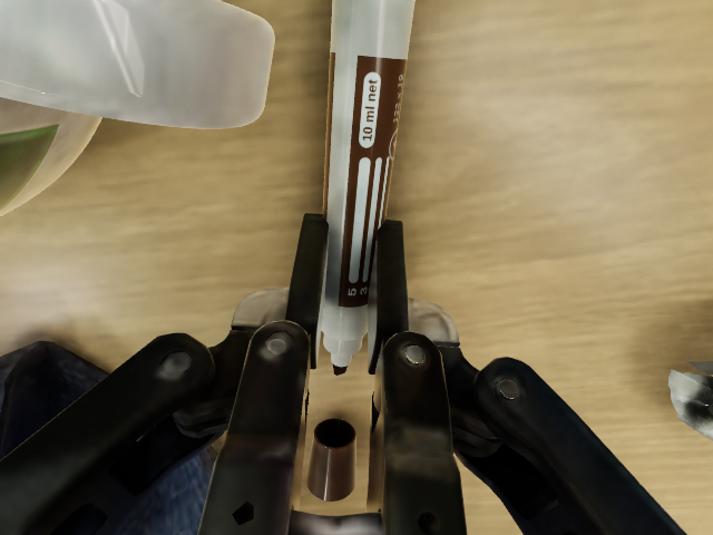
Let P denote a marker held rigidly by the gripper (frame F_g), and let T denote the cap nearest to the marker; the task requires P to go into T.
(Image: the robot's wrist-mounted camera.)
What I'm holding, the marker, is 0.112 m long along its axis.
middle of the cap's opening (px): [334, 432]
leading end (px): [340, 374]
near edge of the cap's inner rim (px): [333, 447]
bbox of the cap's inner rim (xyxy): [315, 419, 354, 447]
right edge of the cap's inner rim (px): [354, 434]
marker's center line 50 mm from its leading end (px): [353, 240]
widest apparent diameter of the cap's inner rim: 39 px
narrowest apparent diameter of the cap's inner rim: 28 px
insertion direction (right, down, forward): [-0.08, 0.93, 0.37]
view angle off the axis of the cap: 47 degrees
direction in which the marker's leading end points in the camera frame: [-0.09, 0.88, 0.46]
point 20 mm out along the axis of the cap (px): [338, 387]
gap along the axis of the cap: 26 mm
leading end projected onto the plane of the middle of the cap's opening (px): [335, 433]
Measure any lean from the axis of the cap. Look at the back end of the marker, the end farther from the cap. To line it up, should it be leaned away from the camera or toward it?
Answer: Away
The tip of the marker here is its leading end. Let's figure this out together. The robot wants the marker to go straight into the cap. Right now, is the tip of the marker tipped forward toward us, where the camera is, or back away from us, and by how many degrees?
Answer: Back away from us, 6 degrees.
